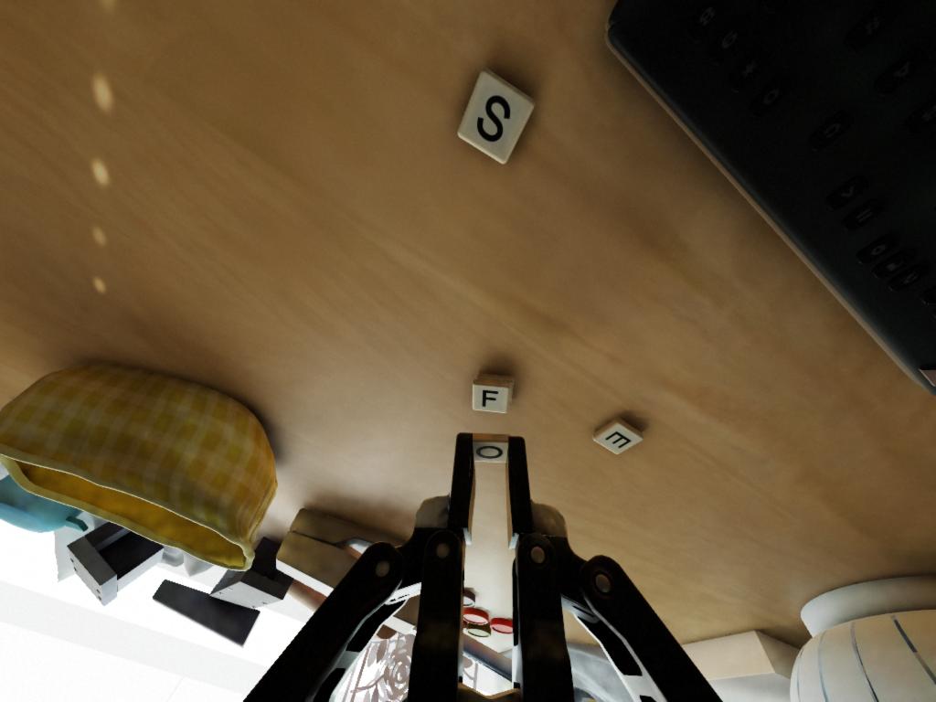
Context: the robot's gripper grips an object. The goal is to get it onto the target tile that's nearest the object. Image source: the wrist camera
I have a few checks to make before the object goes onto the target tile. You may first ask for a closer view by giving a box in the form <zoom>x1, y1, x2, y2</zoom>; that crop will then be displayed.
<zoom>450, 340, 580, 470</zoom>
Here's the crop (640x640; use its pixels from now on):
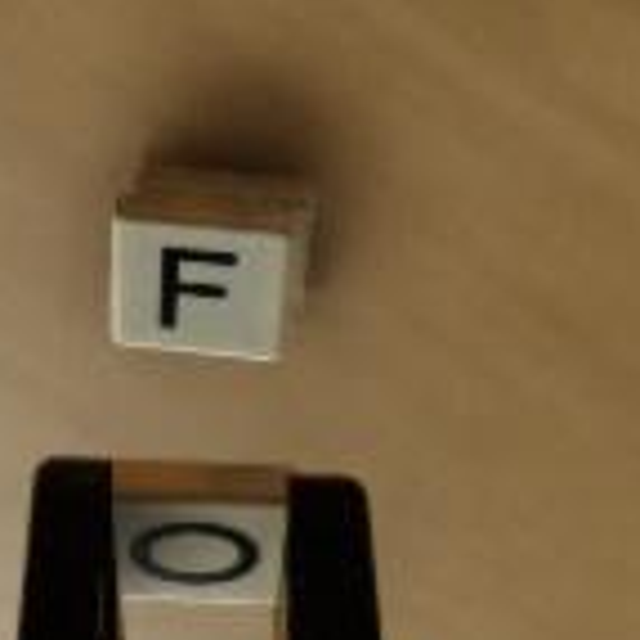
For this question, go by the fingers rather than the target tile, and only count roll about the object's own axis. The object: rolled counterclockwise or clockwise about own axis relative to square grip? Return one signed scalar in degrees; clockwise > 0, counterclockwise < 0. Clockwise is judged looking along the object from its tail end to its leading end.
0
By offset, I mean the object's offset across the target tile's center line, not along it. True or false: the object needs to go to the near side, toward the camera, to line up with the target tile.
True
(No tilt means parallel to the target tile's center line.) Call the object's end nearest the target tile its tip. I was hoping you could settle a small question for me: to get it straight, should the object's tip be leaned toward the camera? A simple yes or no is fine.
No
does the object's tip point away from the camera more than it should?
no
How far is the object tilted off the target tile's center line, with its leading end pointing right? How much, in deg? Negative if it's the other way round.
-6
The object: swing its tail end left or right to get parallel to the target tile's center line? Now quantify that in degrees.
Left, 6°
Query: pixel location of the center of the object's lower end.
(195, 513)
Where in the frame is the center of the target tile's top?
(198, 291)
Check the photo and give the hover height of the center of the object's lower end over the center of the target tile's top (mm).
24 mm
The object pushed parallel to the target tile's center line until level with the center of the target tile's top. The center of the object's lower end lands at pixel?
(215, 328)
